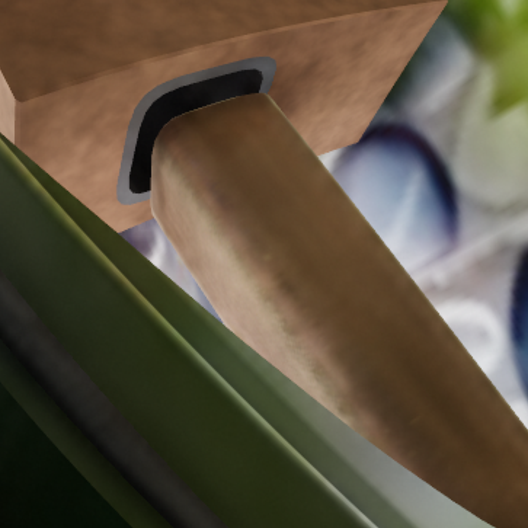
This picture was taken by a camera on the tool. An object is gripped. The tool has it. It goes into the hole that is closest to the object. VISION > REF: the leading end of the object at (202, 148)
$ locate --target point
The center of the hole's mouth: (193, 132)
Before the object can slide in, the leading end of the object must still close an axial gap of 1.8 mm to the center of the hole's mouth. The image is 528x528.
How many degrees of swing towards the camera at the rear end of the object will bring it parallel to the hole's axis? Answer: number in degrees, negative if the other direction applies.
-7
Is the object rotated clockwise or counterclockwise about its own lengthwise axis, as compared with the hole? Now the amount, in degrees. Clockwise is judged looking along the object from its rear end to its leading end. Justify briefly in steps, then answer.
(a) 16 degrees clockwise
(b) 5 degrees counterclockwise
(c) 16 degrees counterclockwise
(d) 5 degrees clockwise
Across its leading end, its midline runs from (150, 167) to (252, 131)
Matched to the hole, that would run from (150, 163) to (252, 134)
So it's rolled about 5° counterclockwise
=> b
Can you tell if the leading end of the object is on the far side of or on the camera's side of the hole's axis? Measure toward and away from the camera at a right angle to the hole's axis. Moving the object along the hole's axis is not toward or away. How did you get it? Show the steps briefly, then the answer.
Leading end at (202, 148), hole at (193, 132)
Gap along the axis ≈ 1.8 mm
Pushed straight in, it lands at (198, 141)
Its miss has a component of 10.1 px away from the camera
Scale that way ≈ 2.43 px/mm
Offset = 10.1 / 2.43 = 4.2 mm
=> Far side
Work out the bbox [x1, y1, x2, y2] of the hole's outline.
[129, 69, 262, 193]
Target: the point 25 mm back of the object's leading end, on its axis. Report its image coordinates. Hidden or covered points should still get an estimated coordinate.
(265, 238)
